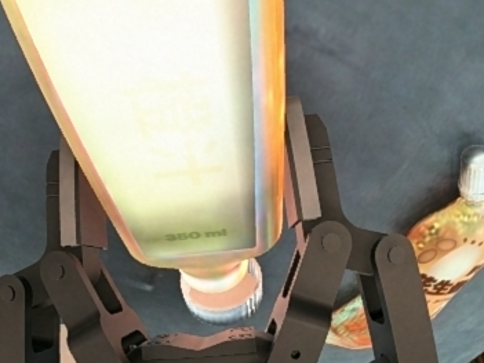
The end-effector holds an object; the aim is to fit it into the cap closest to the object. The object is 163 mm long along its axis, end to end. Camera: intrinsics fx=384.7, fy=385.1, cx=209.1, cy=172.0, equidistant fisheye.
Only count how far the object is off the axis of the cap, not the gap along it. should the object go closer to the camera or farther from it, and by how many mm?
closer to the camera, 4 mm

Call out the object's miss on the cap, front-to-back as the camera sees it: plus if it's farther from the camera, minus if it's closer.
+4 mm

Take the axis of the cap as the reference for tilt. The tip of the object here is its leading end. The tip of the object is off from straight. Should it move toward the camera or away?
toward

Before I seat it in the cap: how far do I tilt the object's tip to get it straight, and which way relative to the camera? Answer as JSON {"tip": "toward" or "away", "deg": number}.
{"tip": "toward", "deg": 12}

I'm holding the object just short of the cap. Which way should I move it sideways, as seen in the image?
Right.

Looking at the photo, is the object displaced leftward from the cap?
Yes

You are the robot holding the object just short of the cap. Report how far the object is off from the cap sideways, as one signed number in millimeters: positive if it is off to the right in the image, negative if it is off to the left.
-2 mm
